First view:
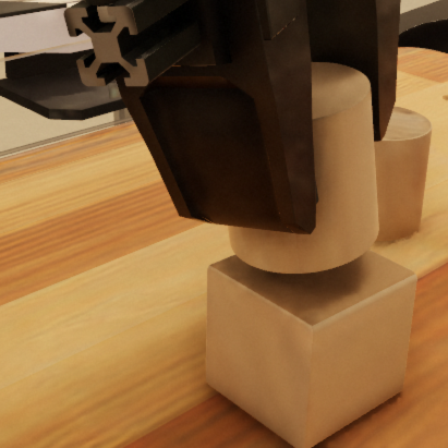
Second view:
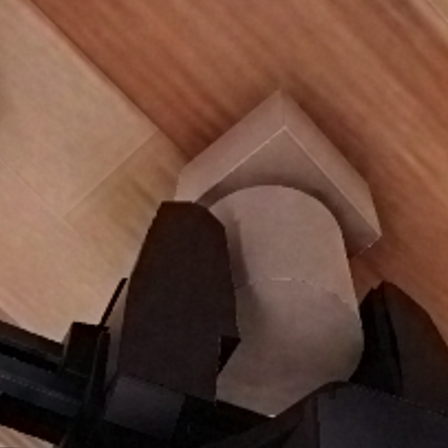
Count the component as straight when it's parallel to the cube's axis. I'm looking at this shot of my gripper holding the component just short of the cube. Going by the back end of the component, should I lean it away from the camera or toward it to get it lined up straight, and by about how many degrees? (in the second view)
Toward the camera, 9°
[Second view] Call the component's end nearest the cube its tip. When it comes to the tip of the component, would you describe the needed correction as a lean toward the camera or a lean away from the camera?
Away
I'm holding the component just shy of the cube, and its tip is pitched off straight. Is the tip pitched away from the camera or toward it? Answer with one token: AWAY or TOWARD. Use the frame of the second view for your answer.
TOWARD
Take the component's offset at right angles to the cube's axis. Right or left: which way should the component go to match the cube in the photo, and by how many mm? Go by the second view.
Right, 2 mm
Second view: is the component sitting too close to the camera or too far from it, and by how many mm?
too far from the camera, 2 mm
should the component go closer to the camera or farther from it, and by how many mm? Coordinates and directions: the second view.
closer to the camera, 2 mm
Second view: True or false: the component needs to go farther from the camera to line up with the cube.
False
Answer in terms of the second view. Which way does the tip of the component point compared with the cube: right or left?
Left
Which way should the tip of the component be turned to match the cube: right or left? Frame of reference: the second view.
Right
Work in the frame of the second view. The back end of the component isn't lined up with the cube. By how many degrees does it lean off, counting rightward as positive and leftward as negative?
+3°
